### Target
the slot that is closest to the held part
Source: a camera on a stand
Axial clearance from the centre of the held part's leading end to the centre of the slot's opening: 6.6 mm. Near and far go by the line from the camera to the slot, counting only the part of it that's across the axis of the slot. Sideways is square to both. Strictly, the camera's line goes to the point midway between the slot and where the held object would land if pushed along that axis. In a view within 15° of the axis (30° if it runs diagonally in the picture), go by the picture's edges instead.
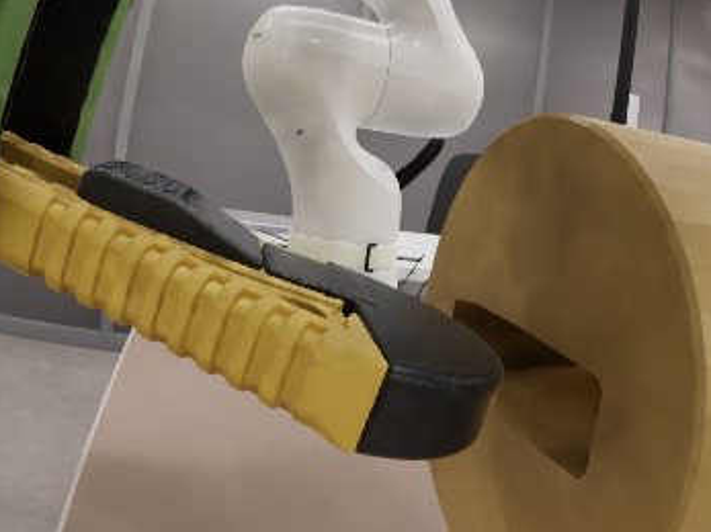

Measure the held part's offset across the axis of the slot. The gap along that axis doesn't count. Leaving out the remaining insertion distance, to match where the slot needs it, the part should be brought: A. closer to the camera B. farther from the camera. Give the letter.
B
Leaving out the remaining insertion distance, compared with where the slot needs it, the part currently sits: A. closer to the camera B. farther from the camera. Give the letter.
A
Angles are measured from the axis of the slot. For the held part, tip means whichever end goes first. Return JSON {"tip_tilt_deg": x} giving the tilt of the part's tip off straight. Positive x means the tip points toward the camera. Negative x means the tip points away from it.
{"tip_tilt_deg": -5}
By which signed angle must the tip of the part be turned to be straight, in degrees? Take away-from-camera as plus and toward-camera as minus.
-5°
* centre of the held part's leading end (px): (475, 373)
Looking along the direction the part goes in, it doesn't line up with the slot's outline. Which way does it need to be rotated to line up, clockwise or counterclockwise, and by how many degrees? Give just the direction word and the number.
counterclockwise 4
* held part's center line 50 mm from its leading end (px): (79, 238)
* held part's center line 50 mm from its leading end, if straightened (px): (64, 340)
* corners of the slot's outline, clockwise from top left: (455, 291), (606, 372), (583, 487), (445, 370)
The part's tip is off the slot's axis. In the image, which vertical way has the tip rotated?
Down
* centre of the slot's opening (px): (506, 372)
